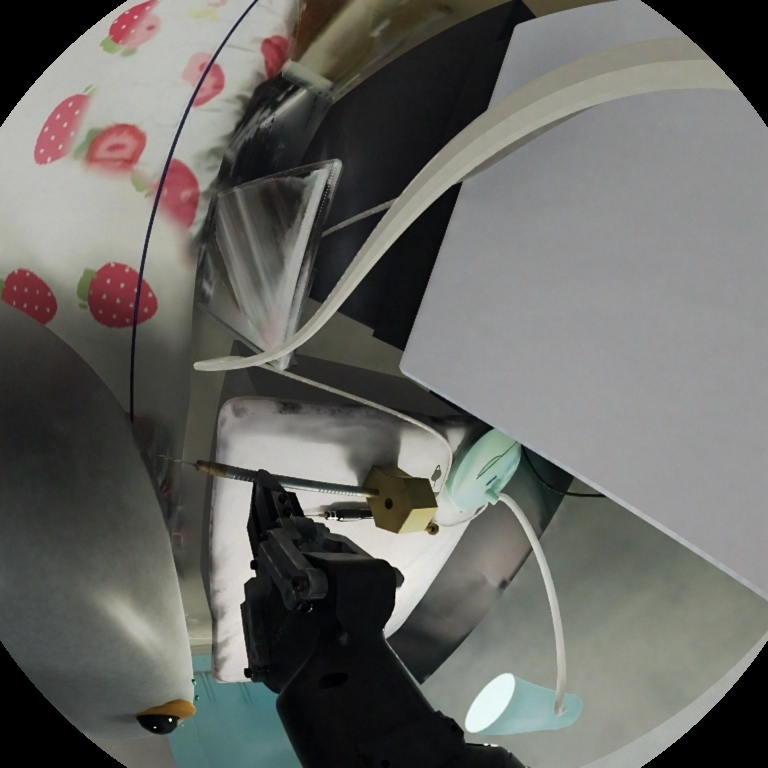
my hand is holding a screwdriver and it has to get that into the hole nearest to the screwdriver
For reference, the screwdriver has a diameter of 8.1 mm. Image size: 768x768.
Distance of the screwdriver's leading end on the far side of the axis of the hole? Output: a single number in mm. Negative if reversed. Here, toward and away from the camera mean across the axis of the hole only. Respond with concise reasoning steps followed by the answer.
Leading end at x=377, y=493, hole at x=388, y=503
Gap along the axis ≈ 8.2 mm
Pushed straight in, it lands at x=385, y=493
Its miss has a component of 3.5 px farther from the camera
Scale that way ≈ 0.84 px/mm
Offset = 3.5 / 0.84 = 4.2 mm
Answer: 4.2

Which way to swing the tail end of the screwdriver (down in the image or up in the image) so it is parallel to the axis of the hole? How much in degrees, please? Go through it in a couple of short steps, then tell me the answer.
Leading end at x=377, y=493
50 mm back along its center line: x=323, y=487
If it were straight, that would be at x=323, y=491
The difference has a component of 4.4 px up in the image
At about 1.4 px/mm, that's 4.4 / 1.4 = 3.1 mm
Its tail end leans asin(3.1 / 50) = 4° that way, so its leading end points down in the image
Answer: 4° down
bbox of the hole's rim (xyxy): [384, 498, 392, 509]
